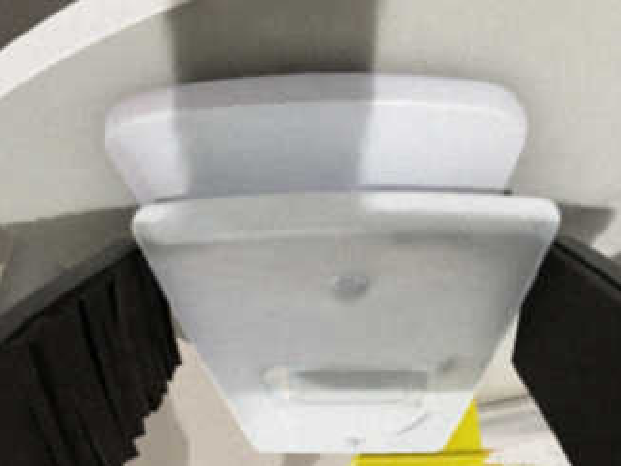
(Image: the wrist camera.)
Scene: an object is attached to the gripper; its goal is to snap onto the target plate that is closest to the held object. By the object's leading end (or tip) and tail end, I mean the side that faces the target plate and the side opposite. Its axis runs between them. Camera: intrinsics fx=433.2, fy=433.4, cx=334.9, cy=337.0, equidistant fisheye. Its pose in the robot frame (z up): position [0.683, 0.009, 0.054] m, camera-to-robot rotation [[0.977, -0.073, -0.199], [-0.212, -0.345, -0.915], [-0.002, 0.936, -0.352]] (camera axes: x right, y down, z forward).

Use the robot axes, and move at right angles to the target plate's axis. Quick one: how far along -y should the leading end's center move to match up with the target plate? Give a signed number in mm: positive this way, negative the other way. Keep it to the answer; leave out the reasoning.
-11.3
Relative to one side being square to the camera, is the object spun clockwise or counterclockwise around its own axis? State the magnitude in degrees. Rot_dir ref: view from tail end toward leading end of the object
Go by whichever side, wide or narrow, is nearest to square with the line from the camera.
0°
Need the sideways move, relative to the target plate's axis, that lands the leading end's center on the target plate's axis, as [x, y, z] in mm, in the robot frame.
[-3.8, 11.3, 0.0]
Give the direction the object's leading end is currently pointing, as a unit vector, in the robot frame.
[-0.04, -0.22, -0.98]
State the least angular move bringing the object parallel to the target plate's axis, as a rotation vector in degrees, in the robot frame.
[12, -3, 0]
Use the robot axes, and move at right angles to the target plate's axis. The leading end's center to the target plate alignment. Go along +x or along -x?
-x
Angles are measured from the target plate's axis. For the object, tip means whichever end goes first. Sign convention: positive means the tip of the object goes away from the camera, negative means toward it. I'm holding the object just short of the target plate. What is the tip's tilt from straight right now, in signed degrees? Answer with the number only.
13
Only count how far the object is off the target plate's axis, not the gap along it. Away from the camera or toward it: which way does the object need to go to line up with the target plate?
toward
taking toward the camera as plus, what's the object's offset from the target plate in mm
-10.2 mm
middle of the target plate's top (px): (324, 290)
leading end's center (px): (348, 367)
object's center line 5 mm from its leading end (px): (349, 385)
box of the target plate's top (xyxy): [85, 112, 543, 361]
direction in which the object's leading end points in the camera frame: [0.00, -0.84, 0.55]
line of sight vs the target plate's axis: 63°
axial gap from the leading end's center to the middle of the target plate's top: 16.7 mm
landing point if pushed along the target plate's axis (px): (348, 307)
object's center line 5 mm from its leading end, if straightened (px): (348, 387)
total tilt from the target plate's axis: 13°
